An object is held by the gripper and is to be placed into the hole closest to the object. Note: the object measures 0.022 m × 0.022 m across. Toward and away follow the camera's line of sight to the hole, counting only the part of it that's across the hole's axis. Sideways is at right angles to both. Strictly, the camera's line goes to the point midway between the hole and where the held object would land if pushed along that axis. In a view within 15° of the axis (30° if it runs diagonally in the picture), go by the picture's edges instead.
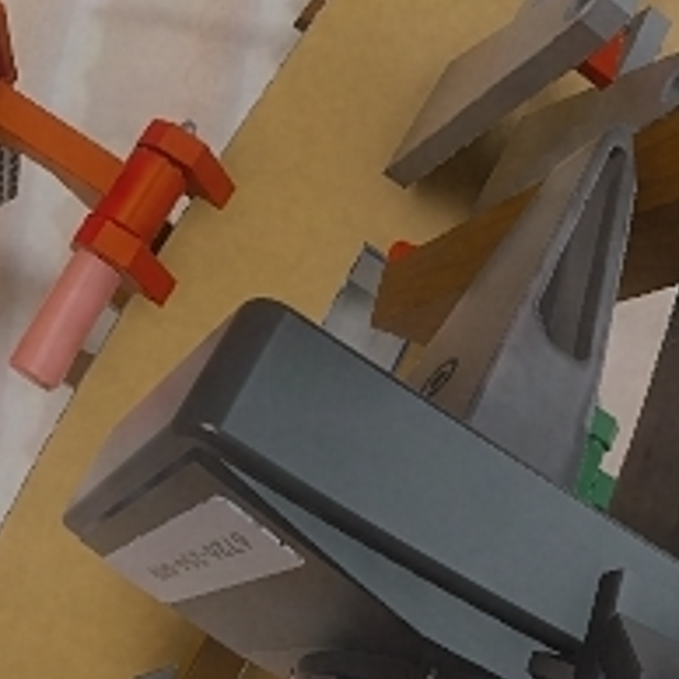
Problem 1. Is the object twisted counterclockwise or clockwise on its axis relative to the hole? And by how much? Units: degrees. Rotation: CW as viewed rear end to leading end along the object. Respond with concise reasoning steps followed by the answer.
Across its leading end, its midline runs from [406, 341] to [426, 258]
Matched to the hole, that would run from [397, 336] to [435, 263]
So it's rolled about 14° counterclockwise
Final answer: counterclockwise, 14°

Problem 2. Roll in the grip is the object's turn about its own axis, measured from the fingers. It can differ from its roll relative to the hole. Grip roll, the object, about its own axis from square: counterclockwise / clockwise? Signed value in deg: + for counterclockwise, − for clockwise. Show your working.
Across its leading end, its midline runs from [406, 341] to [426, 258]
Square in the fingers, that would run from [396, 336] to [435, 263]
So it's rolled about 15° counterclockwise
Final answer: +15

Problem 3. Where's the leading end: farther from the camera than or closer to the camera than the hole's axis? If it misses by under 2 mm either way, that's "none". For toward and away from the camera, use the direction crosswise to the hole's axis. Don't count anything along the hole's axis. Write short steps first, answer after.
Leading end at [416, 299], hole at [377, 315]
Gap along the axis ≈ 26.6 mm
Pushed straight in, it lands at [376, 317]
Its miss has a component of 1.8 px closer to the camera
Scale that way ≈ 3.4 px/mm
Offset = 1.8 / 3.4 = 0.5 mm
Final answer: none
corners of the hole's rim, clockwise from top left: [366, 243], [438, 291], [388, 388], [312, 341]
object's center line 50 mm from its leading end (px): [522, 253]
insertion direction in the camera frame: [-0.49, 0.15, 0.86]
